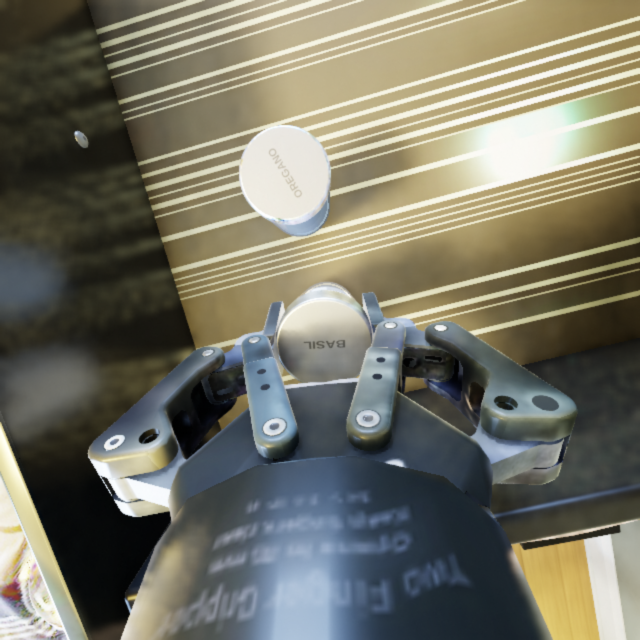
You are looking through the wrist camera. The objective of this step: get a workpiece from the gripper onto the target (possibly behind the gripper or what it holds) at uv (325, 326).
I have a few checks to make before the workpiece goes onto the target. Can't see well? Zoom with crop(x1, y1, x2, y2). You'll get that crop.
crop(250, 260, 400, 410)
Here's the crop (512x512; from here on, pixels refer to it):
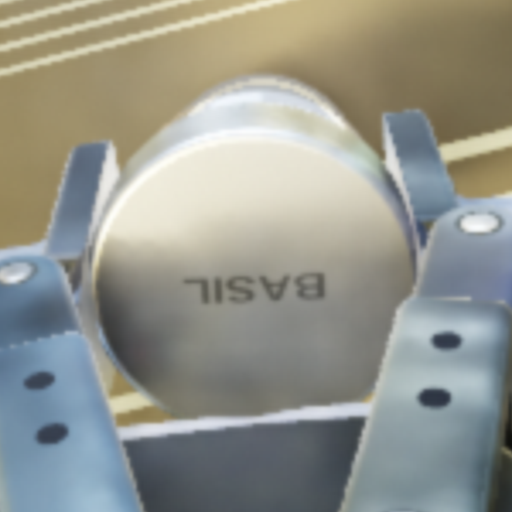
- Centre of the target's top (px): (257, 226)
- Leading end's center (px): (255, 252)
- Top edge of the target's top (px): (257, 94)
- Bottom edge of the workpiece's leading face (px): (255, 391)
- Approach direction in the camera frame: [0.03, -0.14, 0.99]
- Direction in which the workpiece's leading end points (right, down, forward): [0.03, -0.35, 0.94]
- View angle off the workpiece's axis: 22.6 degrees
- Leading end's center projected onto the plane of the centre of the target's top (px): (257, 226)
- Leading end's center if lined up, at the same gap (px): (254, 252)
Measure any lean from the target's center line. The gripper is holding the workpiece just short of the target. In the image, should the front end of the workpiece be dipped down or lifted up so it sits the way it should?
down
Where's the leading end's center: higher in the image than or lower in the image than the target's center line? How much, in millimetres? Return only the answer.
0.0 mm
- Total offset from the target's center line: 0.1 mm
